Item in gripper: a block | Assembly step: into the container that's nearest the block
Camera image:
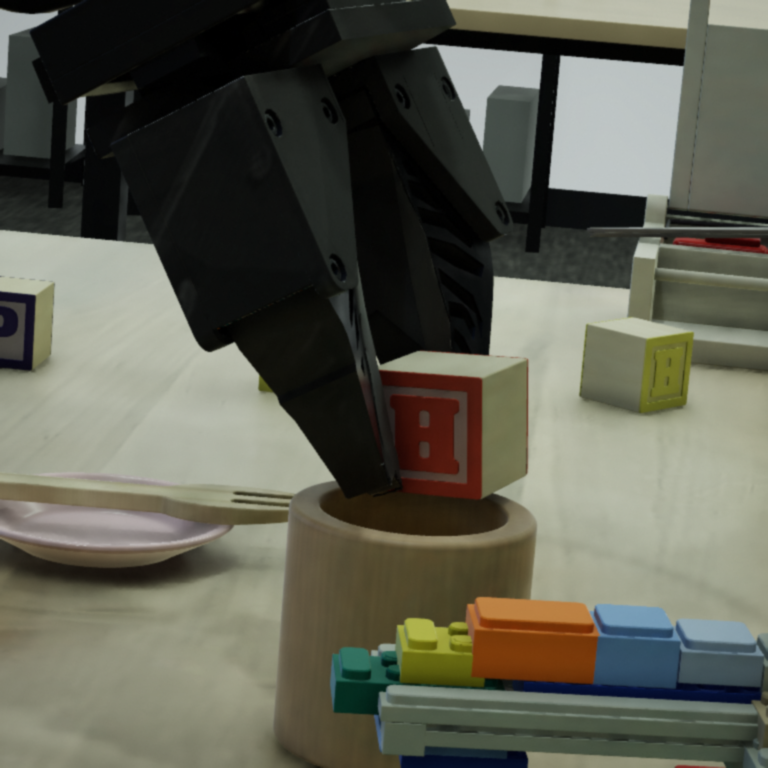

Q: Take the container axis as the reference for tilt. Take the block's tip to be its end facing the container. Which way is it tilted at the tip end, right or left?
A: right
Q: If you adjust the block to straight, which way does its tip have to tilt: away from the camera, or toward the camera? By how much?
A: Away from the camera, 2 degrees
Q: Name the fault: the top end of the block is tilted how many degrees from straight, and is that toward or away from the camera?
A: 2 degrees away from the camera
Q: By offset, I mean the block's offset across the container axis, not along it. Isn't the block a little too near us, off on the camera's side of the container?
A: No
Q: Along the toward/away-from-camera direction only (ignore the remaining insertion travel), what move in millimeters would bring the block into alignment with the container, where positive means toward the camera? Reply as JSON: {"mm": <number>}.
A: {"mm": 16}
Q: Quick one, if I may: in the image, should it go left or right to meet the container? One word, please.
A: left
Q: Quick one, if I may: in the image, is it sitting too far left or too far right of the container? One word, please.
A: right
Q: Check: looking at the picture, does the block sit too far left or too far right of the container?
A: Too far right
